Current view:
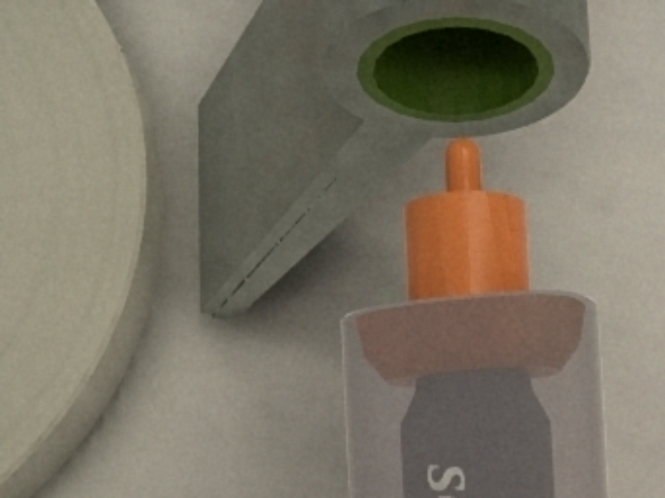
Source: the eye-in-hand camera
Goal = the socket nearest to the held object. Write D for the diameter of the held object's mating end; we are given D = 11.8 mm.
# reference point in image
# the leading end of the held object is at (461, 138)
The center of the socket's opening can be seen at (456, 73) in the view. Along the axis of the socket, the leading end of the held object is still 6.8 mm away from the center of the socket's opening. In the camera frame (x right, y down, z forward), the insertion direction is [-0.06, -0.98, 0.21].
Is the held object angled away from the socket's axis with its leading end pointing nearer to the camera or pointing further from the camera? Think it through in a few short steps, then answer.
If it were straight, the held object would be seen about 62° from end-on
It's seen about 72° from end-on
Its back end leans 72 - 62 = 10° further from the camera, so its leading end points nearer to the camera
So: nearer
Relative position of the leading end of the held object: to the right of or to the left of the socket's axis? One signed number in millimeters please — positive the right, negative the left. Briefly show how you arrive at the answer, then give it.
Leading end at (461, 138), socket at (456, 73)
Gap along the axis ≈ 6.8 mm
Pushed straight in, it lands at (458, 75)
Its miss has a component of 2.2 px to the right
Scale that way ≈ 10.25 px/mm
Offset = 2.2 / 10.25 = 0.2 mm
So: 0.2
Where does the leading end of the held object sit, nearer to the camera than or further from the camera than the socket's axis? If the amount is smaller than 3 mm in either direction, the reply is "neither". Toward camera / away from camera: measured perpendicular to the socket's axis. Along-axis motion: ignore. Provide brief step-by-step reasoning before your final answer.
Leading end at (461, 138), socket at (456, 73)
Gap along the axis ≈ 6.8 mm
Pushed straight in, it lands at (458, 75)
Its miss has a component of 2.1 px further from the camera
Scale that way ≈ 5.44 px/mm
Offset = 2.1 / 5.44 = 0.4 mm
So: neither
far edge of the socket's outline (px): (458, 114)
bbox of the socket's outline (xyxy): [373, 27, 537, 114]
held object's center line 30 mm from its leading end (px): (477, 446)
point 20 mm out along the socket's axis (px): (465, 264)
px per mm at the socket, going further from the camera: 5.4
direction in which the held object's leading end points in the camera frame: [-0.05, -1.00, 0.03]
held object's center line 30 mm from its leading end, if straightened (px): (476, 435)
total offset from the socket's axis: 0.4 mm
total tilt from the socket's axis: 10 degrees
